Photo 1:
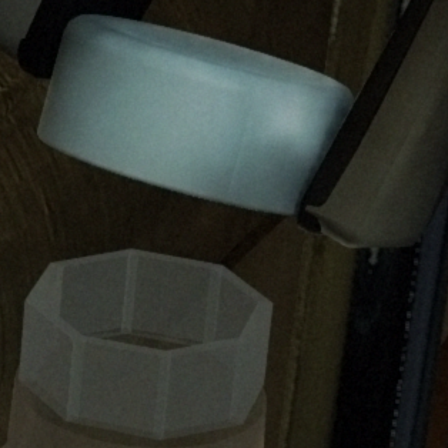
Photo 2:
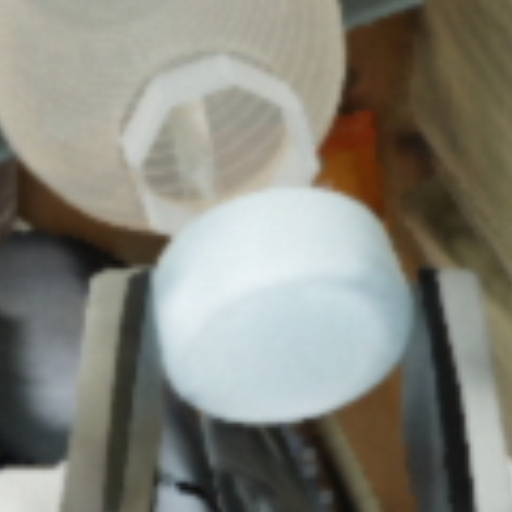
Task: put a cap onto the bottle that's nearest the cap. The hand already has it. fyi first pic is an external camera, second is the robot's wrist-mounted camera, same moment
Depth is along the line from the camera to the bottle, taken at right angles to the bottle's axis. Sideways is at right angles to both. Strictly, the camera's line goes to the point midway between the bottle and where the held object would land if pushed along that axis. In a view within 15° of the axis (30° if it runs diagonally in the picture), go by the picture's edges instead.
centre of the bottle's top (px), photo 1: (149, 300)
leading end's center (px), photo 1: (180, 175)
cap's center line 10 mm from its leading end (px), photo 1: (206, 79)
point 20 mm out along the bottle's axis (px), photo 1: (170, 113)
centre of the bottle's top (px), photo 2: (226, 168)
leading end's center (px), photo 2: (271, 274)
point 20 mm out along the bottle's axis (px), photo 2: (261, 238)
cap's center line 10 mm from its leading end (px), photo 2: (290, 336)
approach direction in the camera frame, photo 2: [-0.24, -0.36, 0.90]
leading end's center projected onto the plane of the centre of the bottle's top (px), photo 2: (256, 243)
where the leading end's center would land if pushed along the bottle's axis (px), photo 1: (171, 253)
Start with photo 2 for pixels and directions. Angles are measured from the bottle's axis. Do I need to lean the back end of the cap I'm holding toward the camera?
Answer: Yes.
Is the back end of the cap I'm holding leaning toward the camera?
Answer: No.
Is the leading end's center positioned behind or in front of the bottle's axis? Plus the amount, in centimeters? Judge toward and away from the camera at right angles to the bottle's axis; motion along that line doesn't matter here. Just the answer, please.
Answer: 1.2 cm behind
